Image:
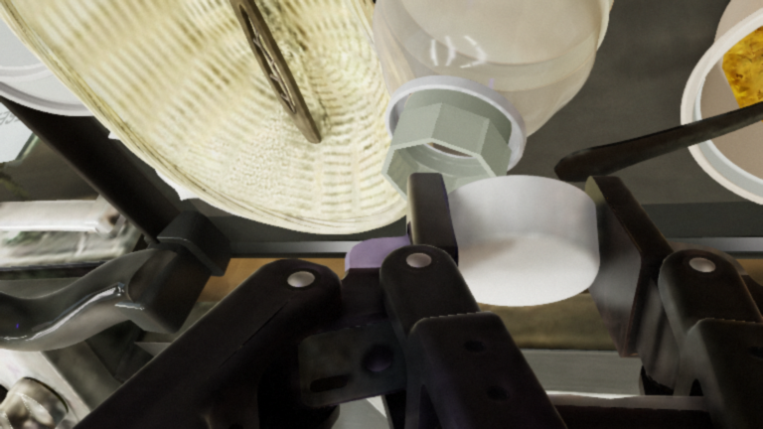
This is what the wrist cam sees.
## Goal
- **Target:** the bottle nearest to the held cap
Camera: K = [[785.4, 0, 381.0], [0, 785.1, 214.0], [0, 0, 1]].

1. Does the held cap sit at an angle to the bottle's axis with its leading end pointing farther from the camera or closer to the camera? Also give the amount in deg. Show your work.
Leading end at [514, 216]
10 mm back along its center line: [515, 259]
If it were straight, that would be at [506, 256]
The difference has a component of 1.5 px farther from the camera
At about 2.51 px/mm, that's 1.5 / 2.51 = 0.6 mm
Its rear end leans asin(0.6 / 10) = 3° that way, so its leading end points closer to the camera
=> 3° closer

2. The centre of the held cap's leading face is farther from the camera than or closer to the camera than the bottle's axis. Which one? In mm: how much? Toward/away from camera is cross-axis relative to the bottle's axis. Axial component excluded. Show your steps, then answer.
Leading end at [514, 216], bottle at [440, 179]
Gap along the axis ≈ 9.0 mm
Pushed straight on, it lands at [521, 183]
Its miss has a component of 15.0 px closer to the camera
Scale that way ≈ 2.63 px/mm
Offset = 15.0 / 2.63 = 5.7 mm
=> 5.7 mm closer
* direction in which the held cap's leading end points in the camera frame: [0.06, -0.87, 0.48]
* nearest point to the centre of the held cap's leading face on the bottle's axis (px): [431, 211]
